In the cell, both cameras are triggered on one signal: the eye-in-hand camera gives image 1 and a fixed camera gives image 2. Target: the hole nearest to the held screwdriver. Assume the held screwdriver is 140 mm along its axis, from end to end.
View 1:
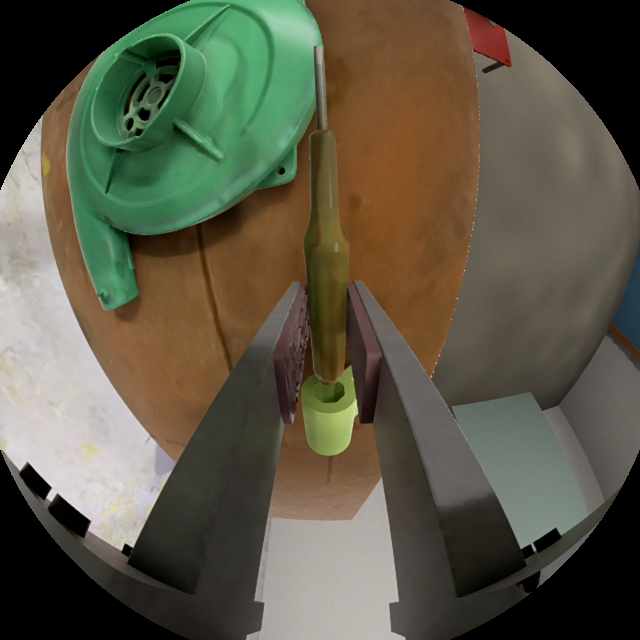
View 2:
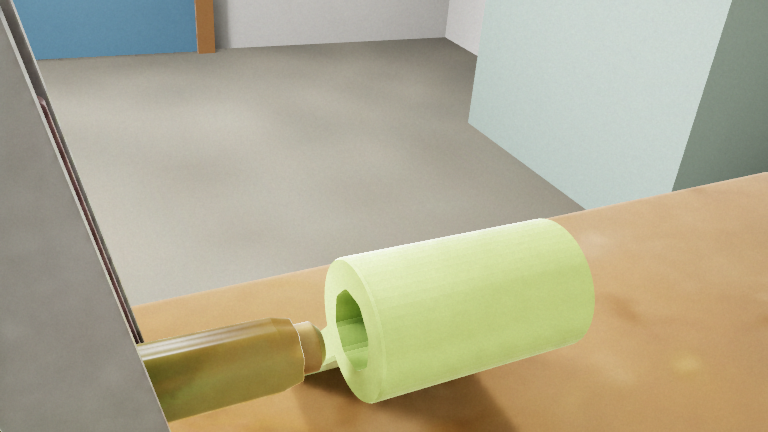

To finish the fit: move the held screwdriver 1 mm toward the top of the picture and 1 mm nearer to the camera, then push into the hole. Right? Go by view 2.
Yes. It's already straight, so go ahead.
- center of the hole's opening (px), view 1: (328, 390)
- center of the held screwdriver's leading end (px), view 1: (328, 379)
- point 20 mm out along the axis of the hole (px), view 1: (328, 363)
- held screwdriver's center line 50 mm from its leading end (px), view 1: (327, 290)
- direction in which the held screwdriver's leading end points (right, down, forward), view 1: [0.04, 0.82, 0.57]
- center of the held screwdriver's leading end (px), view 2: (319, 344)
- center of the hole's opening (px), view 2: (351, 330)
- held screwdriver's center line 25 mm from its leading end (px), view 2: (192, 374)
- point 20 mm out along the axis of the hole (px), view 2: (254, 354)
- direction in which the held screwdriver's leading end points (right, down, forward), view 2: [0.89, -0.14, 0.43]
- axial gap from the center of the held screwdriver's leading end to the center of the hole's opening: 7 mm
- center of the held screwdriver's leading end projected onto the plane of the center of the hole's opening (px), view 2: (350, 336)
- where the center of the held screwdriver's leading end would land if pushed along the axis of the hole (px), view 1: (328, 388)
